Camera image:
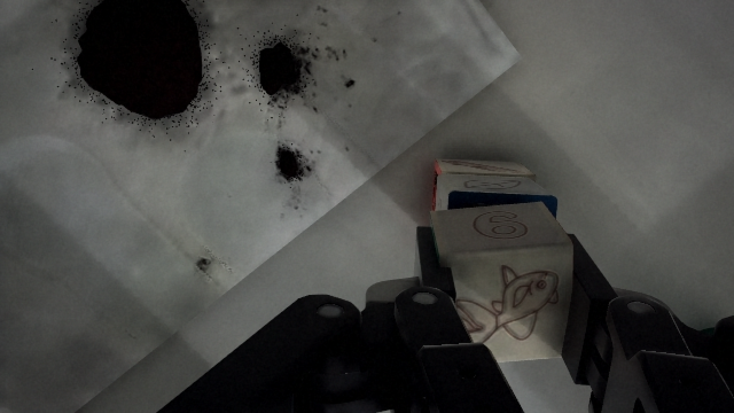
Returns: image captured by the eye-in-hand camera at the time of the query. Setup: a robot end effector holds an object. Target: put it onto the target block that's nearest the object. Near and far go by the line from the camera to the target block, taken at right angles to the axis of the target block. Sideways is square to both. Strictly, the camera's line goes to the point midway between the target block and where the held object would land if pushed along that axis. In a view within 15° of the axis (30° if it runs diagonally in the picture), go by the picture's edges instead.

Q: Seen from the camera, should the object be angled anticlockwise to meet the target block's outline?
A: No
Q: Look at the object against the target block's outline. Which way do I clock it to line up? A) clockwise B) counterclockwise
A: A
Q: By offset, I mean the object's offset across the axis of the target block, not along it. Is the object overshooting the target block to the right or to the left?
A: left
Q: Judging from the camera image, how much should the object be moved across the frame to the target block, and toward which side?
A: 4.4 mm toward the right
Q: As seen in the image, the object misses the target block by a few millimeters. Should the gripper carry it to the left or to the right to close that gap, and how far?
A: To the right, 4.4 mm
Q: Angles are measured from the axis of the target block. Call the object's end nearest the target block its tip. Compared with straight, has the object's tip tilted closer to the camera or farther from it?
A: Closer to the camera.
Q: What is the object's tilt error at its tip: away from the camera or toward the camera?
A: The tip is off by 6° toward the camera.
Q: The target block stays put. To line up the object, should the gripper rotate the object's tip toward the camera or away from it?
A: Rotate the tip 6° away from the camera.
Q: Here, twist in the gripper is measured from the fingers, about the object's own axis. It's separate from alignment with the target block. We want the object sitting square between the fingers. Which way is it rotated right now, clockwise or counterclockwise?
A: Right now it's rotated counterclockwise, by 8°.
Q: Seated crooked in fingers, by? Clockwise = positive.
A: -8°
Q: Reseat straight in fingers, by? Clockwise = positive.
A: +8°
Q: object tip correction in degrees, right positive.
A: -3
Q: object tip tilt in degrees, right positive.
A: 3
